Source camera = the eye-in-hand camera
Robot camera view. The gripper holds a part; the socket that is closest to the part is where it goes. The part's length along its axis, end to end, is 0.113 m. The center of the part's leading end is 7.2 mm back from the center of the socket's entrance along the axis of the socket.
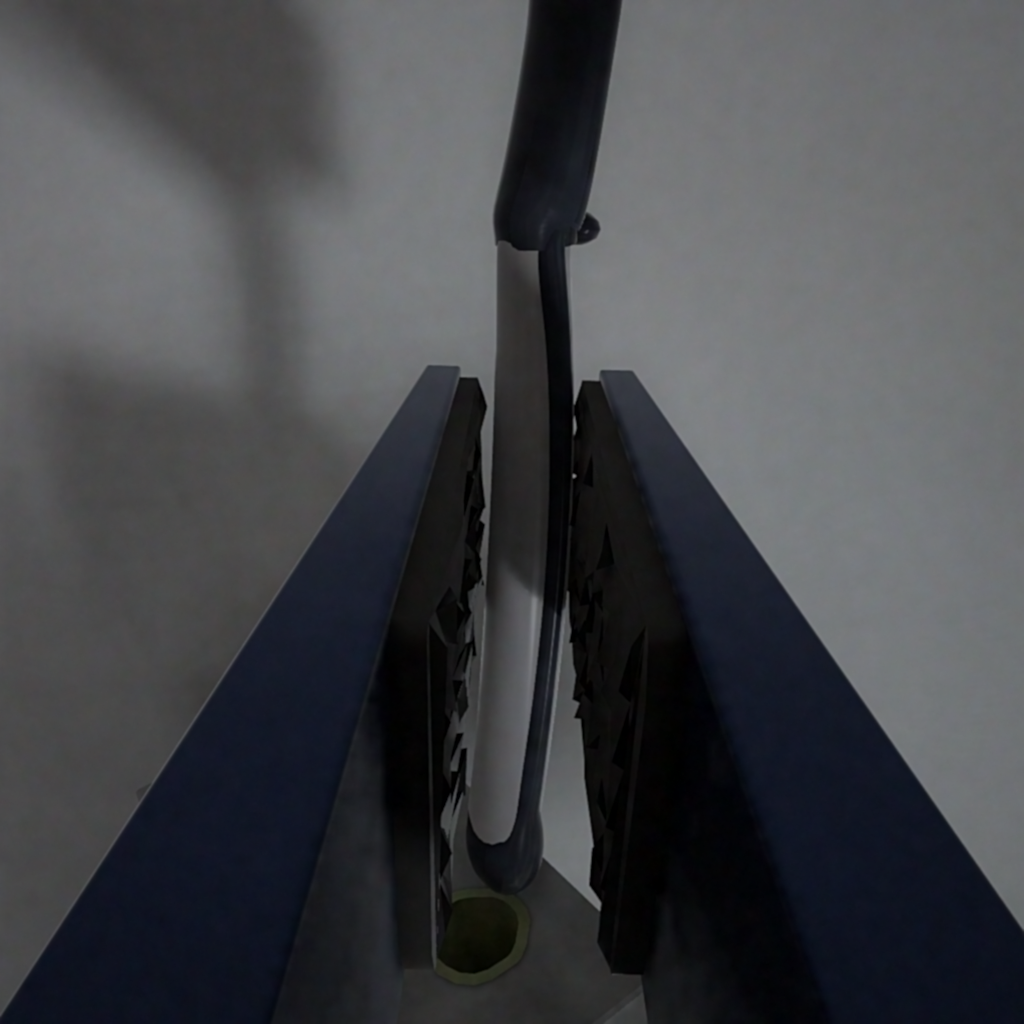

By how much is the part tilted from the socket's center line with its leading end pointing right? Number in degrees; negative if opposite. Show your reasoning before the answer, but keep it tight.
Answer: Leading end at (502,871)
50 mm back along its center line: (521,536)
If it were straight, that would be at (430,526)
The difference has a component of 83.4 px right
At about 9.02 px/mm, that's 83.4 / 9.02 = 9.2 mm
Its rear end leans asin(9.2 / 50) = 11° that way, so its leading end points left
So: -11
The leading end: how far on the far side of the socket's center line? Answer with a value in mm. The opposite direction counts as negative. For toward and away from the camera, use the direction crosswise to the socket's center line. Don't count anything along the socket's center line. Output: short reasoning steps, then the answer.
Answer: Leading end at (502,871), socket at (473,932)
Gap along the axis ≈ 7.2 mm
Pushed straight in, it lands at (511,912)
Its miss has a component of 8.6 px away from the camera
Scale that way ≈ 5.87 px/mm
Offset = 8.6 / 5.87 = 1.5 mm
So: 1.5
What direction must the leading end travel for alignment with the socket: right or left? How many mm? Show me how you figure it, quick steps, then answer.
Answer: Leading end at (502,871), socket at (473,932)
Gap along the axis ≈ 7.2 mm
Pushed straight in, it lands at (511,912)
Its miss has a component of 40.9 px right
Scale that way ≈ 7.46 px/mm
Offset = 40.9 / 7.46 = 5.5 mm
So: left, 5.5 mm
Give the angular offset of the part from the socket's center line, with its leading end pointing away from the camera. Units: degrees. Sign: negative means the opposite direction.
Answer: 7
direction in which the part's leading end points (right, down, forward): [-0.05, 0.91, 0.41]
